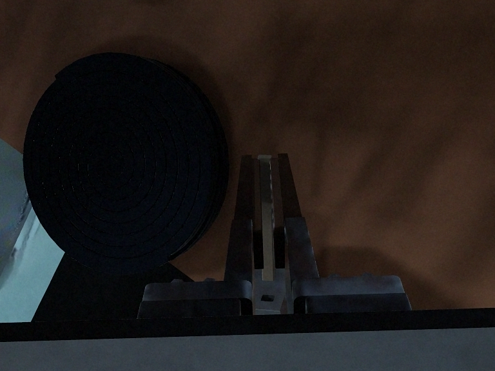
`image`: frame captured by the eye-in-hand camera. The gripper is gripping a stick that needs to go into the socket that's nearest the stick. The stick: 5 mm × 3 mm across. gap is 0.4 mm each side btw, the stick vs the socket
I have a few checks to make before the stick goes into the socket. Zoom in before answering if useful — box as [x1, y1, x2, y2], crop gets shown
[200, 220, 310, 330]
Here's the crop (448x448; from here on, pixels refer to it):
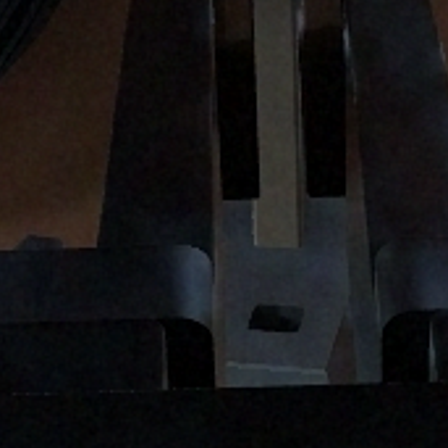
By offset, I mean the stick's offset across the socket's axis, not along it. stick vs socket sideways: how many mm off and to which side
2 mm, right
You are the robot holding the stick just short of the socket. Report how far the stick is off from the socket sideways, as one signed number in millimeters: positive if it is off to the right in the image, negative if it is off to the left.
+2 mm
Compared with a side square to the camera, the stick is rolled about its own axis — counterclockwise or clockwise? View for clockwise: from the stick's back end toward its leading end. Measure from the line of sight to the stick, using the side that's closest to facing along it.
Clockwise
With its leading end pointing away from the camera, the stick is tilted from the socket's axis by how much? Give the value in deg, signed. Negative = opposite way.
-4
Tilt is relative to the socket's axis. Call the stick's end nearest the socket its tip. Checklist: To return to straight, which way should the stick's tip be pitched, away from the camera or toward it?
The tip should be pitched 4° away from the camera.
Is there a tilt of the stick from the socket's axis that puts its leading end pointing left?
Yes
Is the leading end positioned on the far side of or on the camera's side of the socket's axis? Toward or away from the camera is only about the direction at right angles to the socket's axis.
Far side
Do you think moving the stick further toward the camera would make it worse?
No
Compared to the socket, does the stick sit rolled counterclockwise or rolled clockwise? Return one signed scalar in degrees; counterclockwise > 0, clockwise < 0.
10
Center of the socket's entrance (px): (276, 318)
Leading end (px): (279, 238)
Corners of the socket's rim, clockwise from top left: (255, 303), (306, 307), (297, 333), (246, 329)
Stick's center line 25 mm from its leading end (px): (272, 32)
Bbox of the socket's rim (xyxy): [246, 303, 306, 333]
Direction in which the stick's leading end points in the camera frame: [0.04, 0.89, 0.46]
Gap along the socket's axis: 9 mm
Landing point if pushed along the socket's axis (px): (295, 301)
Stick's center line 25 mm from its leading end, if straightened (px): (231, 49)
